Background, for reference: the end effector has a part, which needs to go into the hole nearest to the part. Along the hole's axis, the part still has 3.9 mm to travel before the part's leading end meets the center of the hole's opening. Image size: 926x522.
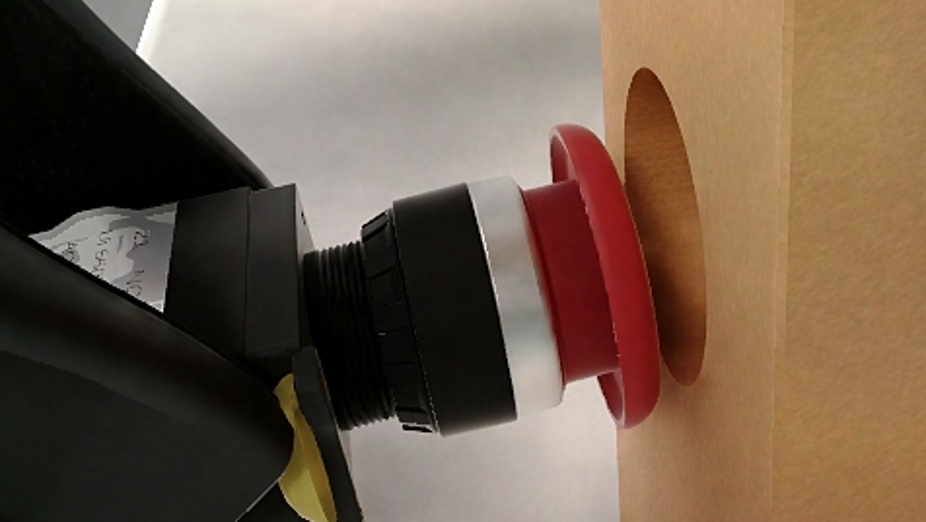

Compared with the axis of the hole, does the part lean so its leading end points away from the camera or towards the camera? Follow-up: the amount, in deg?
2° towards

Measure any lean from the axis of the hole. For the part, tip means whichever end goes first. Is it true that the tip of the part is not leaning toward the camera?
No

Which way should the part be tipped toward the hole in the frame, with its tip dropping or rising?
dropping

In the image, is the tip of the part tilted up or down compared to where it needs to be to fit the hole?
up

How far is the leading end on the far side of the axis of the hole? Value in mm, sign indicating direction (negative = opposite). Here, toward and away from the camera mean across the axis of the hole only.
3.0

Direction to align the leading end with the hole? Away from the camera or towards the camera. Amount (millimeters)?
3.0 mm towards

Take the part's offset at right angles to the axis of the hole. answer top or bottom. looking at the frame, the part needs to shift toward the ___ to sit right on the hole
top

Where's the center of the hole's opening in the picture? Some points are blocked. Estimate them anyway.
(660, 225)

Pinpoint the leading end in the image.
(629, 264)

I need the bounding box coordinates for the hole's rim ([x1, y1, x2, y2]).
[624, 68, 707, 385]

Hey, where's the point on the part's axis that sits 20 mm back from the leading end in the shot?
(471, 302)

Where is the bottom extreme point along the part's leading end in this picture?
(662, 403)

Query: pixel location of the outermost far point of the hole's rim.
(630, 231)

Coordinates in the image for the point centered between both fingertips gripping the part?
(233, 346)

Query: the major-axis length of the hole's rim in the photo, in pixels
321

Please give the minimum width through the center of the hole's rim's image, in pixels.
70

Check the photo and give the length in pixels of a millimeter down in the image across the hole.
8.1

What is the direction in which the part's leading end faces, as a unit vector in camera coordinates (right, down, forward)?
[0.96, -0.21, 0.19]

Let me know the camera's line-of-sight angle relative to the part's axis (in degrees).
82

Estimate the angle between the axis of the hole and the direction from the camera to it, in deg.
77

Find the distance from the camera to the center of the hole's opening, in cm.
14.7 cm

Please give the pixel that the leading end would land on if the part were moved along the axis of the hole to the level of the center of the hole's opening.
(660, 260)

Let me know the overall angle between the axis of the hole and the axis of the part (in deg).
6
